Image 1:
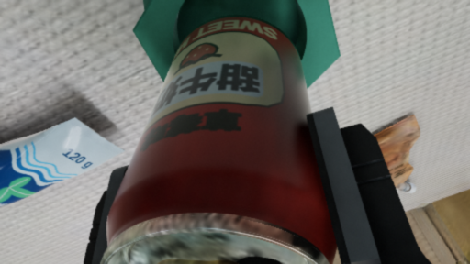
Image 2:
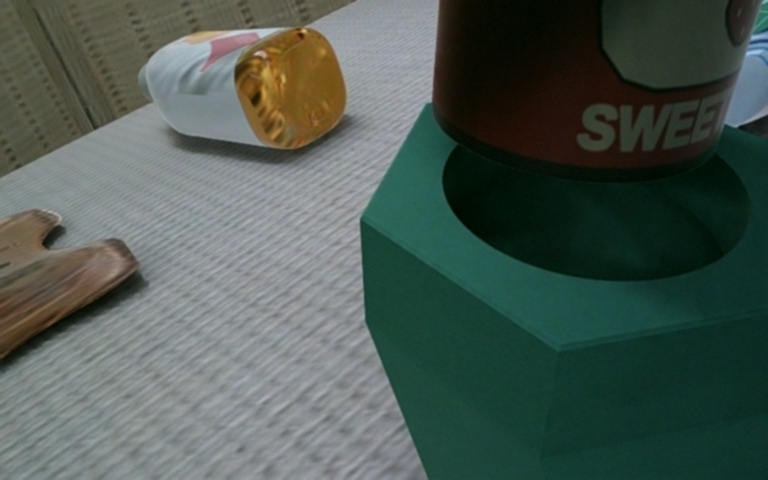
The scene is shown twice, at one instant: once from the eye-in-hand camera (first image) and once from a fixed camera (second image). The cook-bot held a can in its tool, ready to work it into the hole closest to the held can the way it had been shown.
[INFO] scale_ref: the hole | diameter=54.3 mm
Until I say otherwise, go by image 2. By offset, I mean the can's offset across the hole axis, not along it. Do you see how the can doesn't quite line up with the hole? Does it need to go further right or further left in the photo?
It needs to go further right.
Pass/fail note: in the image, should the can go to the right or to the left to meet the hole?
To the right
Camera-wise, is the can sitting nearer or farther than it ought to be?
farther
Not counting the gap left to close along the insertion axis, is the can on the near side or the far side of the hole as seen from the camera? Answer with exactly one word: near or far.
far
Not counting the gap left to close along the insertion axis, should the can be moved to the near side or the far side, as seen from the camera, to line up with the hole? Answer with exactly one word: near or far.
near
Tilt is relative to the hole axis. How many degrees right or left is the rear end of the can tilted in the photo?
2° right.
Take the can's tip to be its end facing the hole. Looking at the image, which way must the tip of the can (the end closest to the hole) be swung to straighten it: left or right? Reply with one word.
right
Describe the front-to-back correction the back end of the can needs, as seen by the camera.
Leaning toward the camera
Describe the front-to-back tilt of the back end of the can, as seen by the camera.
Leaning away from the camera
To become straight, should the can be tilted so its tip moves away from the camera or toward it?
It should be tilted so its tip moves away from the camera.
